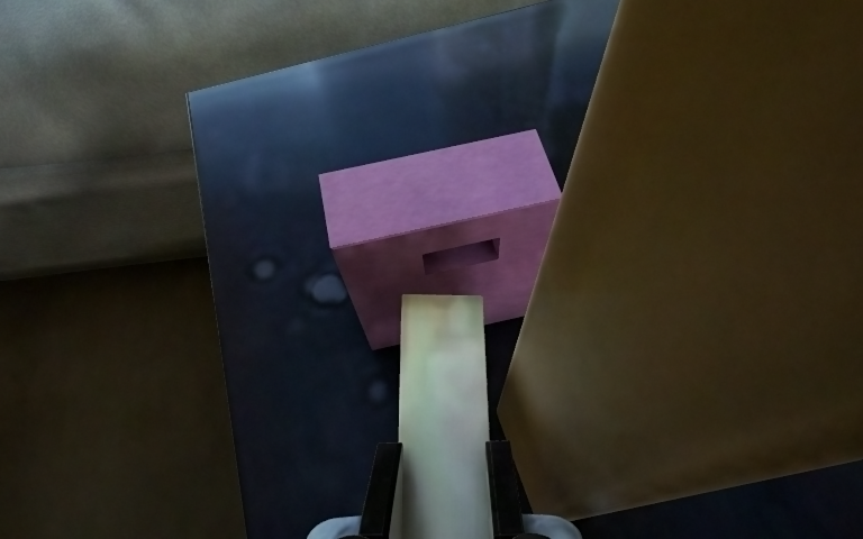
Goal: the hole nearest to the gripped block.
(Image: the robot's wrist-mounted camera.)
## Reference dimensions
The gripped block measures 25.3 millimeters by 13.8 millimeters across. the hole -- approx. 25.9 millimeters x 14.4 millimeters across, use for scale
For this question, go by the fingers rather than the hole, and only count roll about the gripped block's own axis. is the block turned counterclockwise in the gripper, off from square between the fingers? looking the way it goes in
no

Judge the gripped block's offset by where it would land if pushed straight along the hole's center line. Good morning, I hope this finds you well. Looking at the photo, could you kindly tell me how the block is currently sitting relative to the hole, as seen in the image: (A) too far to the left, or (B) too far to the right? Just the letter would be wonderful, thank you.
A

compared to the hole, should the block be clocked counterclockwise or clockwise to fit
counterclockwise

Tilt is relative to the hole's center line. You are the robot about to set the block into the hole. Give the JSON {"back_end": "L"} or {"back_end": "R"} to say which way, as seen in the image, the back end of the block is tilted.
{"back_end": "L"}
